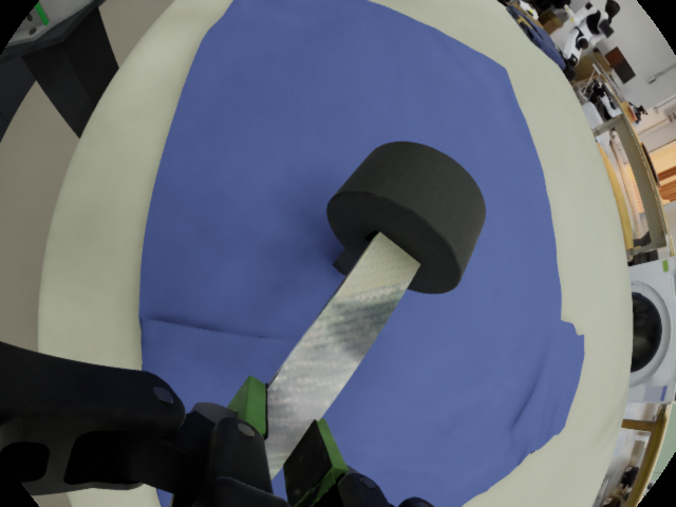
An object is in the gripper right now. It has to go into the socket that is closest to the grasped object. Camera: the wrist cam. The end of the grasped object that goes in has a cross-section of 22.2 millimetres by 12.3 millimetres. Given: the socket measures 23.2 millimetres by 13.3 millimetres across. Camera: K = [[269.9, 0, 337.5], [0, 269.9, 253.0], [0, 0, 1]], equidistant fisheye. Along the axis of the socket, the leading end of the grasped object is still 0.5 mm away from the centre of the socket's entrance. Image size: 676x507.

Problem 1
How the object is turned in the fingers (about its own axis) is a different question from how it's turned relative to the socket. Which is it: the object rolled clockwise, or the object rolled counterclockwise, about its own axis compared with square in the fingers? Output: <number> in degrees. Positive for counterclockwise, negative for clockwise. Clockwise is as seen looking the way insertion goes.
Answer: 5
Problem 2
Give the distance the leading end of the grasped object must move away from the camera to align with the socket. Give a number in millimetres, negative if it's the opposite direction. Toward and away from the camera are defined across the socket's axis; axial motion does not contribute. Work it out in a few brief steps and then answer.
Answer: Leading end at (395, 252), socket at (389, 250)
Gap along the axis ≈ 0.5 mm
Pushed straight in, it lands at (395, 251)
Its miss has a component of 2.9 px towards the camera
Scale that way ≈ 1.02 px/mm
Offset = 2.9 / 1.02 = 2.8 mm
=> 2.8
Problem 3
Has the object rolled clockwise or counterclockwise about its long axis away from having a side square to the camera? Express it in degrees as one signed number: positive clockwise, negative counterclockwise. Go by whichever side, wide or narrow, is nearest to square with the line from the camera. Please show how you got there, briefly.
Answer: Across its leading end, its midline runs from (374, 236) to (414, 267)
Square to the camera, that would run from (373, 238) to (416, 265)
So it's rolled about 12° clockwise
=> 12
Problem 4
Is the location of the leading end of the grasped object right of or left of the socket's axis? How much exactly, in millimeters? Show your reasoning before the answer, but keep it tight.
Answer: Leading end at (395, 252), socket at (389, 250)
Gap along the axis ≈ 0.5 mm
Pushed straight in, it lands at (395, 251)
Its miss has a component of 5.9 px right
Scale that way ≈ 2.28 px/mm
Offset = 5.9 / 2.28 = 2.6 mm
=> Right, 2.6 mm
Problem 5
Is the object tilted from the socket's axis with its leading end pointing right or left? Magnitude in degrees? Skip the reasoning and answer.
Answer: 0°
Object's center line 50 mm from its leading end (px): (328, 351)
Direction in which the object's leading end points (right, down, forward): [0.56, -0.76, 0.32]
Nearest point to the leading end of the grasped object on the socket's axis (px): (388, 251)
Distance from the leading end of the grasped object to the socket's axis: 3.9 mm
